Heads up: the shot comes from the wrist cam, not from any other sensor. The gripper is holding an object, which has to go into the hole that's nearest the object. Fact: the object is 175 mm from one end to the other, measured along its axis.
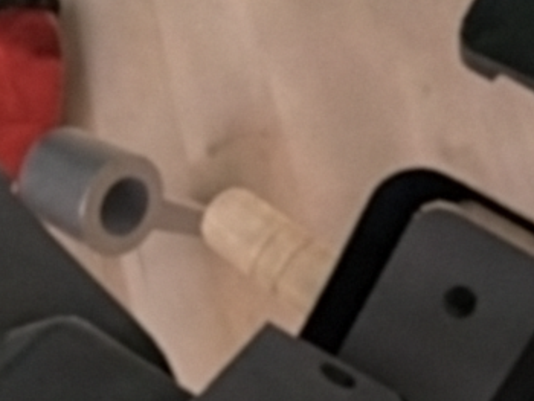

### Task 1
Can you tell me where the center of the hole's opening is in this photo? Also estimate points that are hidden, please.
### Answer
[124, 206]
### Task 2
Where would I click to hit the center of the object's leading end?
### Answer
[219, 211]
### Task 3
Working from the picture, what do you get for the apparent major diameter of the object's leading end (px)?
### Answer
59 px
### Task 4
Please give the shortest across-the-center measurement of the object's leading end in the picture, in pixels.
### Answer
30 px
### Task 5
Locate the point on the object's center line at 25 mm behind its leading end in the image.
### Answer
[293, 265]
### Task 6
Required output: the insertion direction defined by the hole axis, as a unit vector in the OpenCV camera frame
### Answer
[-0.83, -0.33, 0.45]
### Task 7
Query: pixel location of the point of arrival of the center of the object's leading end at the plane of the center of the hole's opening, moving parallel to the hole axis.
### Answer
[140, 177]
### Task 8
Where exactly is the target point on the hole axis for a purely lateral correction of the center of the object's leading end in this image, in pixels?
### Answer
[201, 244]
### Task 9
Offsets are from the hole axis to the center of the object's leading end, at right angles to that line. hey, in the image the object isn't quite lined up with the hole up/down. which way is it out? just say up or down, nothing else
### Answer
up
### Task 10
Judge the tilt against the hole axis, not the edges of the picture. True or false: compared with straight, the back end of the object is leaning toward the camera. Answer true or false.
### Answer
false
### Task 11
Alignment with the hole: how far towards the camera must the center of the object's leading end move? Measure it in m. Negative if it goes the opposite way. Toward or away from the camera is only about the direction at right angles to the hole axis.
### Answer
0.0010
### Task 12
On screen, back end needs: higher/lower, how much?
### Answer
Higher, 11°
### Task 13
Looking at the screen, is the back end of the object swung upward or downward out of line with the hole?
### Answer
downward
